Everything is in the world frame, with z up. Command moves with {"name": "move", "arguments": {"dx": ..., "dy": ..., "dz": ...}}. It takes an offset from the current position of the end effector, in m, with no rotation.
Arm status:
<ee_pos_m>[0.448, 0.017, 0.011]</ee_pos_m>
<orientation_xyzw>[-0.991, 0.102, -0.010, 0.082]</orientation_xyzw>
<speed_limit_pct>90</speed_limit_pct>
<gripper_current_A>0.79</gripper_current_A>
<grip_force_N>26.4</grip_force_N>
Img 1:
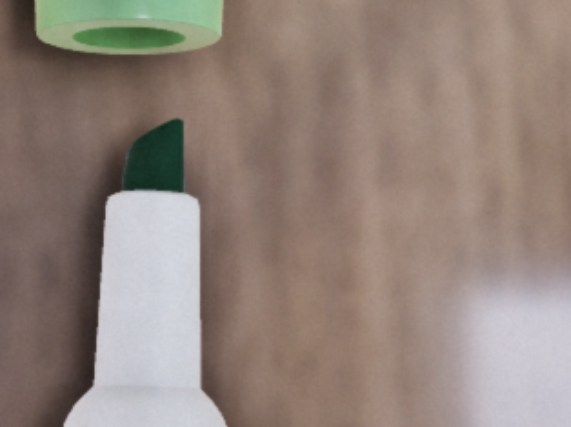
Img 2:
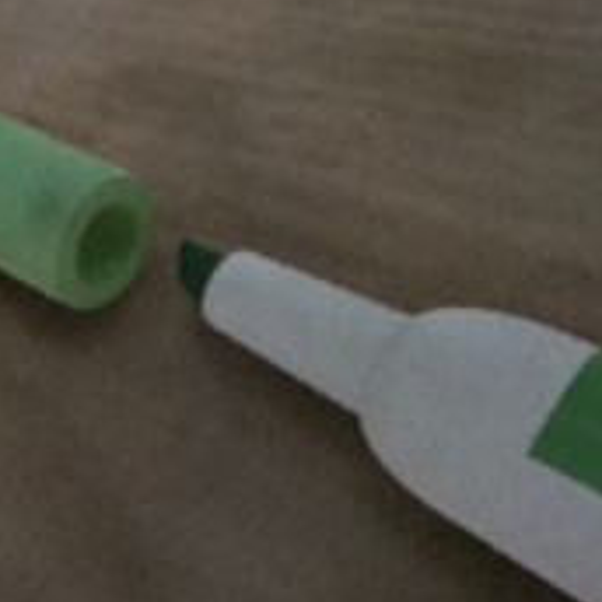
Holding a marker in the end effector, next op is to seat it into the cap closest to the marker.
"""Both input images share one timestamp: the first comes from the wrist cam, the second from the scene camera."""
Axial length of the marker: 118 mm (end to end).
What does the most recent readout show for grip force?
26.4 N
